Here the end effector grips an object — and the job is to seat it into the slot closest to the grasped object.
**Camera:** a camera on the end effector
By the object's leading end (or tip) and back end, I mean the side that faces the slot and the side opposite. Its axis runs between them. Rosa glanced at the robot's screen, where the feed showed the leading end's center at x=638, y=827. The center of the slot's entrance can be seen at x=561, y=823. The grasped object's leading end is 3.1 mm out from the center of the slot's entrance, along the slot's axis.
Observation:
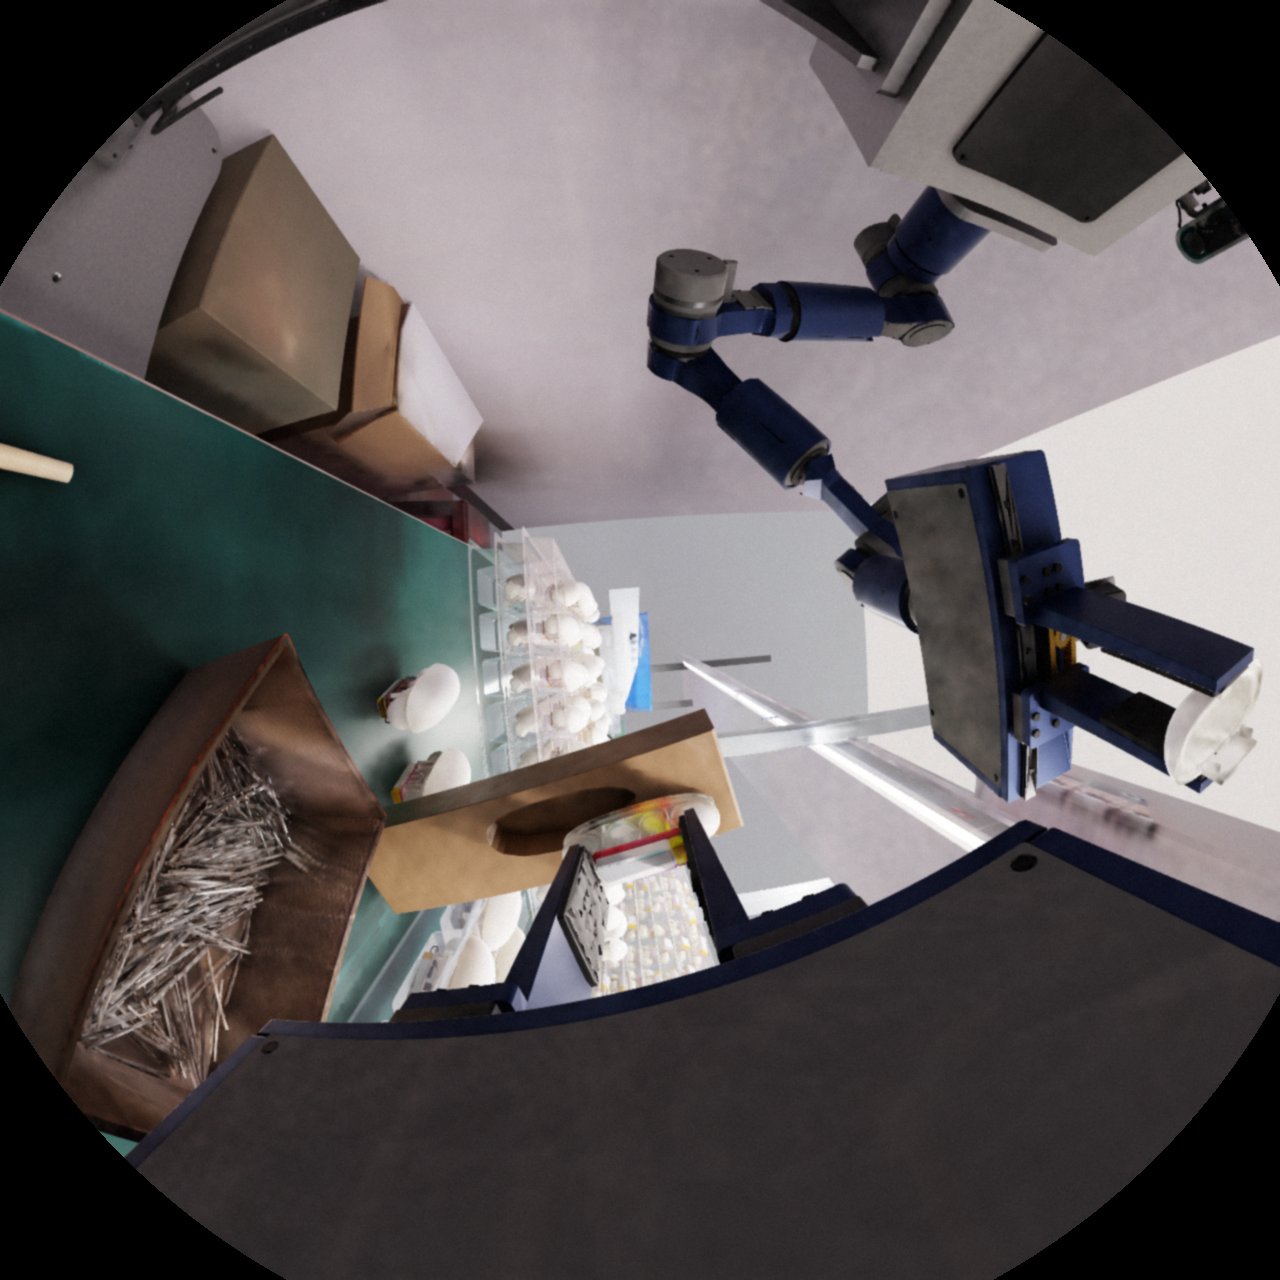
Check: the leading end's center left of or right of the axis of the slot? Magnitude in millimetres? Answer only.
Right, 29.3 mm

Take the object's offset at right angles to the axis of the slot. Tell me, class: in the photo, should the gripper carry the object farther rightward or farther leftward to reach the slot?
It should carry it farther leftward.
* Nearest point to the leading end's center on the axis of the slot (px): x=560, y=828
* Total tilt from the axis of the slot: 1°
